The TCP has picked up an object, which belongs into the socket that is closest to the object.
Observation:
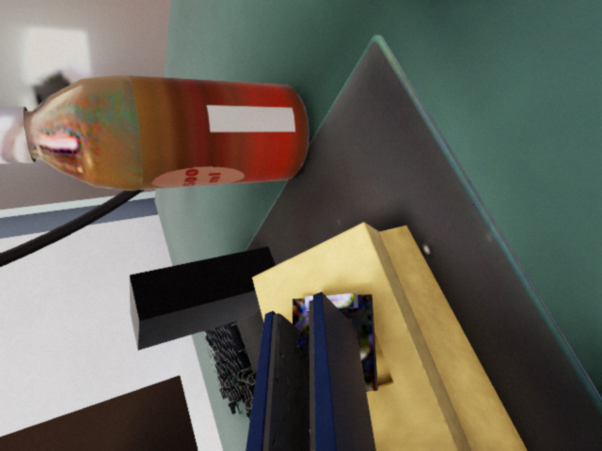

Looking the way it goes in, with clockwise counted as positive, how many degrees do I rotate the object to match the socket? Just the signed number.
-18

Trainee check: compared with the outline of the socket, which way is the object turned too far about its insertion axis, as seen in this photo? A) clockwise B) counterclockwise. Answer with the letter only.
A

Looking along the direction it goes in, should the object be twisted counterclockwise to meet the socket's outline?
Yes.

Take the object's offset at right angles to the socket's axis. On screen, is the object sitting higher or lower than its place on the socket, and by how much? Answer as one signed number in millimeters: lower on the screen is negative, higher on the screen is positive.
+4.2 mm

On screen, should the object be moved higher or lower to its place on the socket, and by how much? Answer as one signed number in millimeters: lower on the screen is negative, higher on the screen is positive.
-4.2 mm

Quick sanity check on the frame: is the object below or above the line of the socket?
Above
